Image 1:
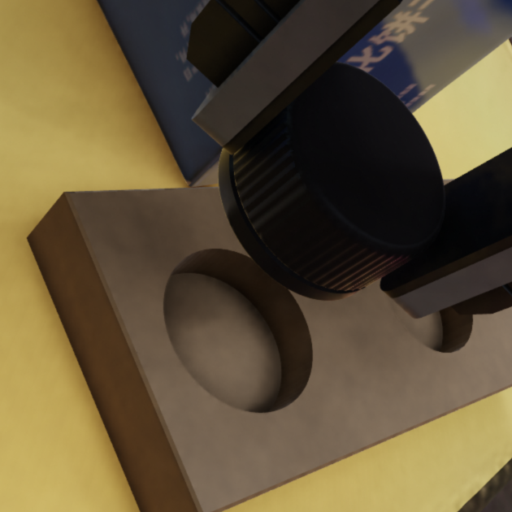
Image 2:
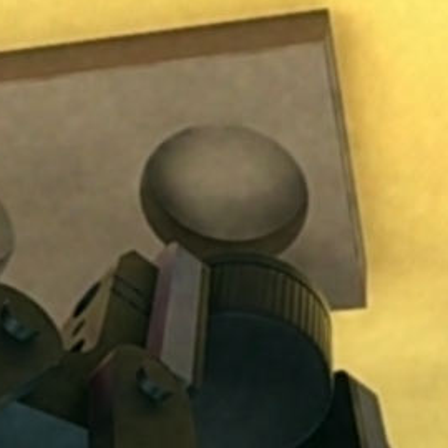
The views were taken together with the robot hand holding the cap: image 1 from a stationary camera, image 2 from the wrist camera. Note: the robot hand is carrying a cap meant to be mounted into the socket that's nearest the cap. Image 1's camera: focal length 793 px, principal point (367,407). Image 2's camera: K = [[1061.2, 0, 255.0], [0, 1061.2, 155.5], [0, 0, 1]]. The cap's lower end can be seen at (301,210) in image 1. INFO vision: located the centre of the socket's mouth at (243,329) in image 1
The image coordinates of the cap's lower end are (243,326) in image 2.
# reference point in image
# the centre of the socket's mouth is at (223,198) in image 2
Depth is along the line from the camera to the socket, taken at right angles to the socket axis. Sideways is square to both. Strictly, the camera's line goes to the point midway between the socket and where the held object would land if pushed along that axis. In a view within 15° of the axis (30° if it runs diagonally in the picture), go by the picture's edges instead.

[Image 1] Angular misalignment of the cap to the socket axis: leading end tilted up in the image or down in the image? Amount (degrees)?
1° up

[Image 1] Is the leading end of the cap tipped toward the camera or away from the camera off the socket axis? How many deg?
3° away

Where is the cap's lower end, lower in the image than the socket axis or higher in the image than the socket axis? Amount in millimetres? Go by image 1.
10 mm higher

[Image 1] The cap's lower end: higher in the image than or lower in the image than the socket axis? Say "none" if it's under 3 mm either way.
higher
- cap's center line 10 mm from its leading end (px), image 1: (342,179)
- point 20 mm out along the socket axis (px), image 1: (311,281)
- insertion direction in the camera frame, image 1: [-0.67, 0.33, 0.67]
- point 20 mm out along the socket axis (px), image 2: (210,258)
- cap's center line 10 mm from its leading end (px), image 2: (239,362)
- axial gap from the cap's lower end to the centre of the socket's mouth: 29 mm
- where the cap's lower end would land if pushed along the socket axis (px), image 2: (258,234)
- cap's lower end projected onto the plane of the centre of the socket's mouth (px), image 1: (203,289)

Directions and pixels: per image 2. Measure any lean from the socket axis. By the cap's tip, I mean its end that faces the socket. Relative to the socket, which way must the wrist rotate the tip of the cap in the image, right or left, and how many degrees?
Right, 2 degrees
